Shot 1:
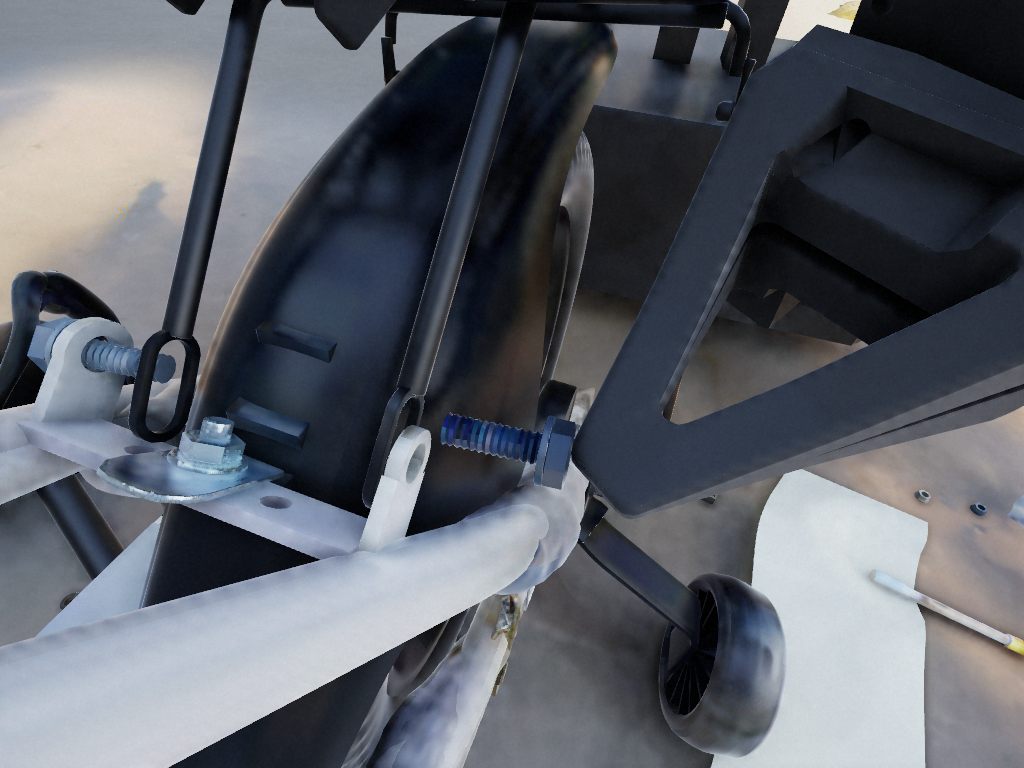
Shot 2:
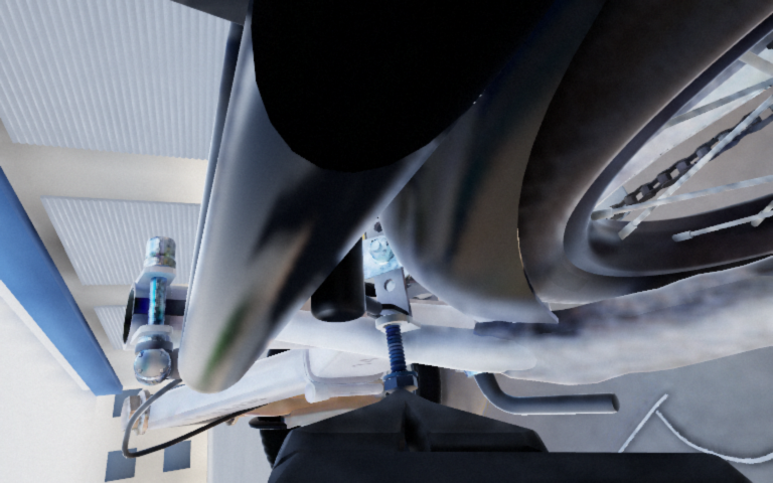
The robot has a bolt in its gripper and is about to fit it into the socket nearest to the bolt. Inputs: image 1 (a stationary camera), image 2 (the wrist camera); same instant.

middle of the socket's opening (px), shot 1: (416, 463)
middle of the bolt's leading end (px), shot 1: (446, 428)
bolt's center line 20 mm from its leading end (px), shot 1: (558, 453)
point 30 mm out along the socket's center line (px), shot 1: (587, 519)
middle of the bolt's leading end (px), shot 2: (392, 327)
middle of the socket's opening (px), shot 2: (392, 325)
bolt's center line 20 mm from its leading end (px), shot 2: (401, 384)
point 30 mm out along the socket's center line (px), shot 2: (405, 410)
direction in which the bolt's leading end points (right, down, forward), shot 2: [-0.14, -0.85, 0.51]
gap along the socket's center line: 2.7 mm
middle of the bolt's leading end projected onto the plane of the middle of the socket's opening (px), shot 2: (391, 320)
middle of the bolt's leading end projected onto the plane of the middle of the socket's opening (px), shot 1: (432, 423)
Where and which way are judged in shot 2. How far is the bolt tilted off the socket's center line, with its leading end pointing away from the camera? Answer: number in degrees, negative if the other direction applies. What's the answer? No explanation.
4
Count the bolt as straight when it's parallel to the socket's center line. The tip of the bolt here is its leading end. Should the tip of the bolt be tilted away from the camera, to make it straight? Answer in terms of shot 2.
No
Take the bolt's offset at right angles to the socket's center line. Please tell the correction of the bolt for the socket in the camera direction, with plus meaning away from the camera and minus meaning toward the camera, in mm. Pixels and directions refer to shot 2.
+7.4 mm
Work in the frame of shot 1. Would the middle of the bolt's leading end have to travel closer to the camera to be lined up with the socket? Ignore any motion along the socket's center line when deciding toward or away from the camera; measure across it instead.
yes
